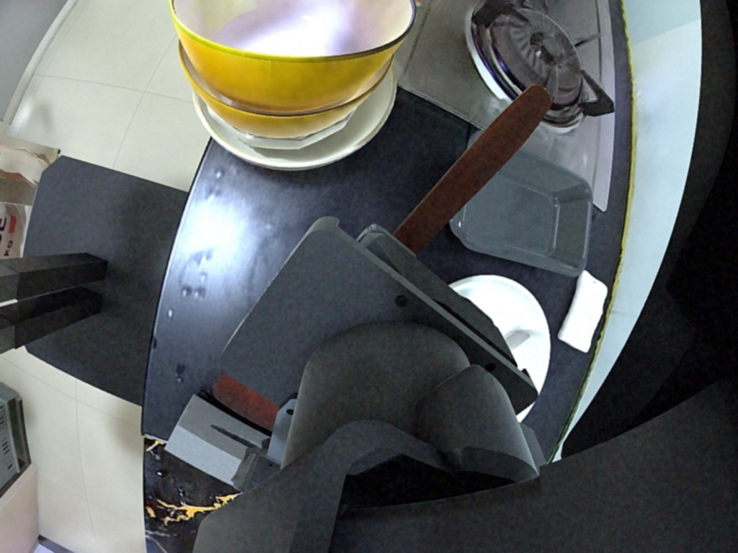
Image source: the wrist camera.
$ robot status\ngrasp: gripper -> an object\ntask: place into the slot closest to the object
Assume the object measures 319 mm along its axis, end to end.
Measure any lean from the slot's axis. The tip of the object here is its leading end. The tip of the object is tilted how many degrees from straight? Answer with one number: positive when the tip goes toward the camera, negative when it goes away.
-6.0°
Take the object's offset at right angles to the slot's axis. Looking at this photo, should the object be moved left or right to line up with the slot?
It should be moved right.
